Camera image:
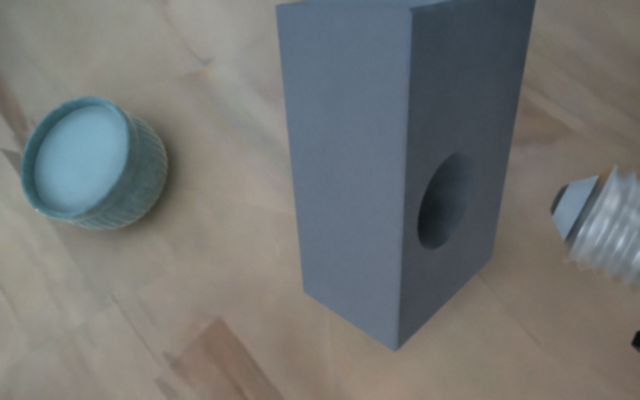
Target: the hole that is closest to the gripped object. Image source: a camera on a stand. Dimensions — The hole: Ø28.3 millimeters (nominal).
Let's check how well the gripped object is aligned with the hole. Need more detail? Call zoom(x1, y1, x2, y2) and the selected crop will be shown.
zoom(320, 30, 600, 310)
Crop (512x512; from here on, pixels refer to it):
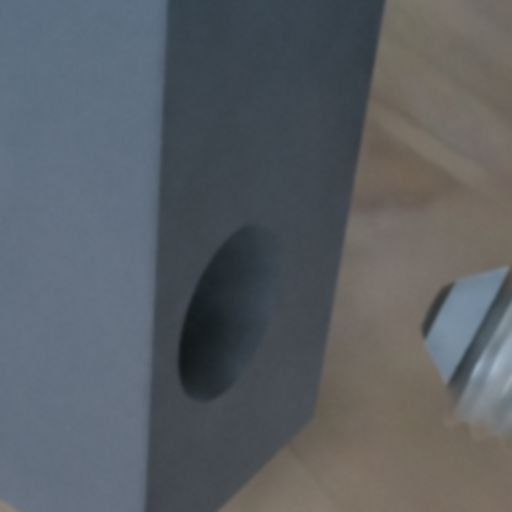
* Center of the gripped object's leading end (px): (429,307)
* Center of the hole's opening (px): (232,314)
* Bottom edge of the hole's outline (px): (200,402)
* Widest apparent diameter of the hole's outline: 190 px
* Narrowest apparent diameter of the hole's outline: 81 px
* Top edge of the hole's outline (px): (265,224)
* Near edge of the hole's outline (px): (189,304)
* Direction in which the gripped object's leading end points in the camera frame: [-0.78, -0.42, 0.47]
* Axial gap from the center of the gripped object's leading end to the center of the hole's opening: 24 mm
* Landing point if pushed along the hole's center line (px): (265,259)
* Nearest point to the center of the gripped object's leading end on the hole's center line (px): (395,371)
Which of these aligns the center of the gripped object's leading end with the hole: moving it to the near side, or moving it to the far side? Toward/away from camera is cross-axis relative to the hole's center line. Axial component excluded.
Near side
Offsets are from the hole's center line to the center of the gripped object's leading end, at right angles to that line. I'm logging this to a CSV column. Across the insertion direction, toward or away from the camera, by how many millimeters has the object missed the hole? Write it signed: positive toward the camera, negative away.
-4
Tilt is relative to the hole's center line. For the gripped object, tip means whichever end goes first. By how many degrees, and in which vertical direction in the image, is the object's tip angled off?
5.7° up
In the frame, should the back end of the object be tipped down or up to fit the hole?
up
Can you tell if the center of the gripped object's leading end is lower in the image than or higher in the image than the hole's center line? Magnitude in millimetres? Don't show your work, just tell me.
9 mm higher
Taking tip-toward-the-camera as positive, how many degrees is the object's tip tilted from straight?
11.0 degrees
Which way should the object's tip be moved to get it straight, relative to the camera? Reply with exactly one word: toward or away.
away
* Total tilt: 12.4°
